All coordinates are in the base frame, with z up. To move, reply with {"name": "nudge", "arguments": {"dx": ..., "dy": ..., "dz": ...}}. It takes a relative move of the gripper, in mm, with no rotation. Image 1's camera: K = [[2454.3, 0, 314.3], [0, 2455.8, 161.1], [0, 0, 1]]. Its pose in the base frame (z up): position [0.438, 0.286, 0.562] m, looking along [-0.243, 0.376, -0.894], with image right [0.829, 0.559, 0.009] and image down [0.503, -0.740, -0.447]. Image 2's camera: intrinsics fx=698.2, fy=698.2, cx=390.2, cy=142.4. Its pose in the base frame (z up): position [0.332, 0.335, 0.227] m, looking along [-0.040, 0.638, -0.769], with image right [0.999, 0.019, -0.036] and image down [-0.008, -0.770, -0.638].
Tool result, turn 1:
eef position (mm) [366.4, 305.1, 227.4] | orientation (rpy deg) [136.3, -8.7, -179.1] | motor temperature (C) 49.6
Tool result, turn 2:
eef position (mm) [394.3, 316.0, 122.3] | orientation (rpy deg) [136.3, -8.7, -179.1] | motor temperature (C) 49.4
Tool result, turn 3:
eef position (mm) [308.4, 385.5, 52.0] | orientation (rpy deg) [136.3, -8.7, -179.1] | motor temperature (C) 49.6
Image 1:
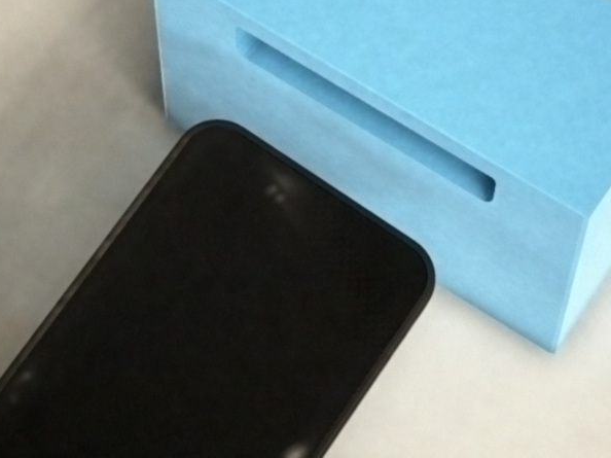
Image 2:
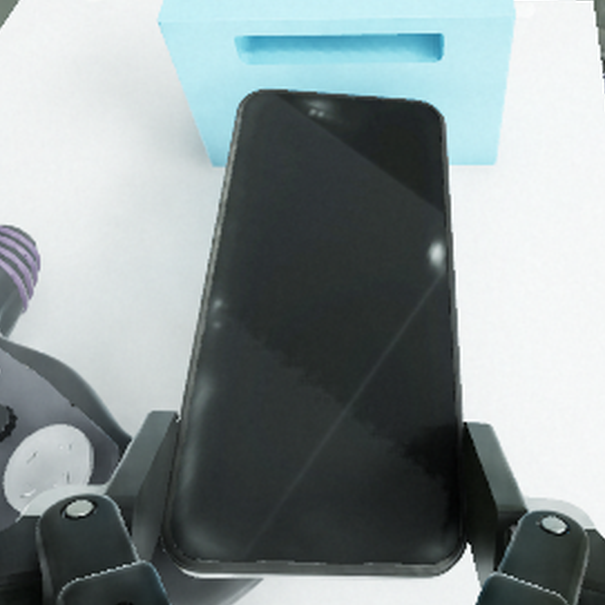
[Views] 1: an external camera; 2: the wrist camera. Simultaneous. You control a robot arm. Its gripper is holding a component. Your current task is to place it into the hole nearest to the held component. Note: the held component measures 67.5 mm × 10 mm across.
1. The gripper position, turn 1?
[366.4, 305.1, 227.4]
